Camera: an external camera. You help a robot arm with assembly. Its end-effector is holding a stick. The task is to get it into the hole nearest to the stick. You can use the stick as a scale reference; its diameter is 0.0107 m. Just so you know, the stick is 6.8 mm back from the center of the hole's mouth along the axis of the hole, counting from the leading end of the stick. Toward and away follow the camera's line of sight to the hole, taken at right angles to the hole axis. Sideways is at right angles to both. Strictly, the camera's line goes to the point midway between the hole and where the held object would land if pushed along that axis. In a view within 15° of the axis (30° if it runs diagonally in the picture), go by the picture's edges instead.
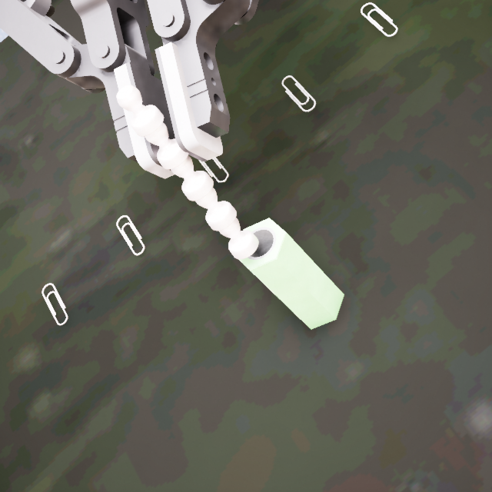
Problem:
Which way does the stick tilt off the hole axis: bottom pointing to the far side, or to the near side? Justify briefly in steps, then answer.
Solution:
If it were straight, the stick would be seen about 43° from end-on
It's seen about 54° from end-on
Its back end leans 54 - 43 = 11° to the far side, so its bottom points to the near side
Final answer: near side
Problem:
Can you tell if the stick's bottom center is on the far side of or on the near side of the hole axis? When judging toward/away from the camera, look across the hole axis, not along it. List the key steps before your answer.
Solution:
Bottom at (246, 248), hole at (259, 243)
Gap along the axis ≈ 6.8 mm
Pushed straight in, it lands at (255, 257)
Its miss has a component of 7.1 px to the near side
Scale that way ≈ 2.01 px/mm
Offset = 7.1 / 2.01 = 3.5 mm
Final answer: near side
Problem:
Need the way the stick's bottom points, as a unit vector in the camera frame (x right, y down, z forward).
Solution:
[0.50, 0.64, 0.58]
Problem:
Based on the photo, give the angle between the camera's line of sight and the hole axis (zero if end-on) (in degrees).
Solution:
43 degrees
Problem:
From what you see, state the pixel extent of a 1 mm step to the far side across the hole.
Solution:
2.0
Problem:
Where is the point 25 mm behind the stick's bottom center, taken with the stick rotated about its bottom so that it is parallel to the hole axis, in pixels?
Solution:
(211, 214)
